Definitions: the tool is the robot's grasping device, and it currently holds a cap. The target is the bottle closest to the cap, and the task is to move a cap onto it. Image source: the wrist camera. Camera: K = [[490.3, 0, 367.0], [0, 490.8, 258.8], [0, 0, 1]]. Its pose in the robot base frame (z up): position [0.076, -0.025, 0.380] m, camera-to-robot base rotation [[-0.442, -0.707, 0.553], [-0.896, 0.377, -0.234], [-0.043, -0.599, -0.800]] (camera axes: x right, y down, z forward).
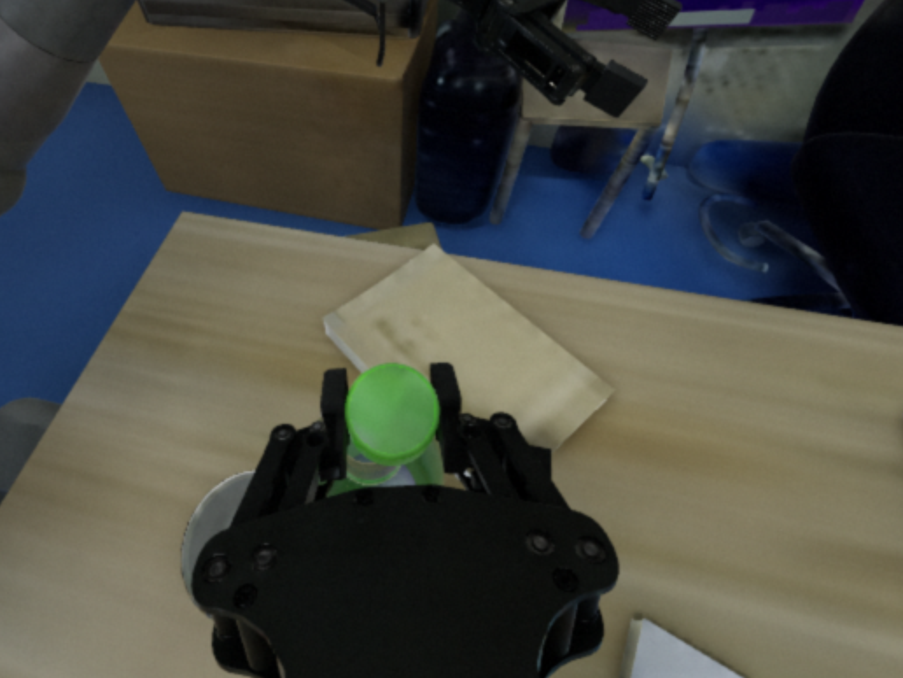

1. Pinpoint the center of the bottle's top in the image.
[369, 430]
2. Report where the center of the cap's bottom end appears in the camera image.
[391, 418]
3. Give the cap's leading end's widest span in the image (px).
92 px
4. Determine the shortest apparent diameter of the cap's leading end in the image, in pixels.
88 px
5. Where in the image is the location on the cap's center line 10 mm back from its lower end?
[391, 412]
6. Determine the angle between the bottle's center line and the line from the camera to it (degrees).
18°
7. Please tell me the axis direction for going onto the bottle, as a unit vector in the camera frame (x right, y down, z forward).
[0.04, 0.60, 0.80]
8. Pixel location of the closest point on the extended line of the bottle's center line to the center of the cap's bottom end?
[368, 425]
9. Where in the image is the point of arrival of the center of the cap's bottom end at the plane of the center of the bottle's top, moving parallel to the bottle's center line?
[391, 423]
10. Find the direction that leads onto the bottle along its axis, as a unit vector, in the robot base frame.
[0.00, 0.00, -1.00]
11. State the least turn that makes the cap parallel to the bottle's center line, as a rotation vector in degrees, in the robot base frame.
[4, 7, 0]
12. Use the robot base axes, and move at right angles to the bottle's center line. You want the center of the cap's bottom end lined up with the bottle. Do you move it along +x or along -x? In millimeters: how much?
+x, 1.4 mm
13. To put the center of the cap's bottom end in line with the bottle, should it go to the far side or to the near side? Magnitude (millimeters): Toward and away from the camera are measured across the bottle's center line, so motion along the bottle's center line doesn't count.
near side, 1.9 mm
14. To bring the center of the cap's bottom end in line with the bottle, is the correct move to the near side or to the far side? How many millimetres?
near side, 1.9 mm
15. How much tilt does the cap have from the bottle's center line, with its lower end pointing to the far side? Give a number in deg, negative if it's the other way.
8
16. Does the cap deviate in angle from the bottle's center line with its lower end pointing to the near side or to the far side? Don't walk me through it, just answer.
far side
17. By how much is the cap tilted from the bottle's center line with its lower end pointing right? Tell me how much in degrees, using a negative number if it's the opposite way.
1
